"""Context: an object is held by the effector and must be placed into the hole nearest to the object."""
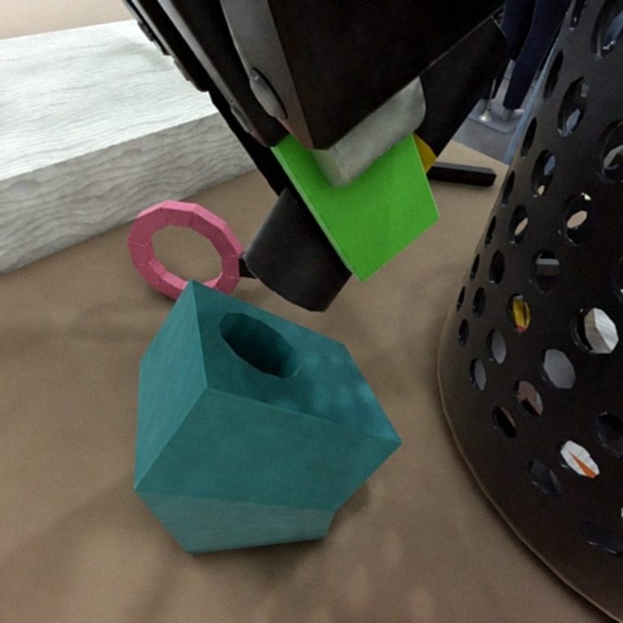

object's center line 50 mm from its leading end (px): (400, 111)
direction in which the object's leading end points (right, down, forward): [-0.56, 0.77, 0.30]
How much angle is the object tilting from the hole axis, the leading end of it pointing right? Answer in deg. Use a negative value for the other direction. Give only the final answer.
1
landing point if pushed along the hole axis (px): (248, 334)
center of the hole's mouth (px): (260, 343)
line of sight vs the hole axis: 64°
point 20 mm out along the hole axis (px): (300, 289)
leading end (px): (285, 282)
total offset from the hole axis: 4 mm
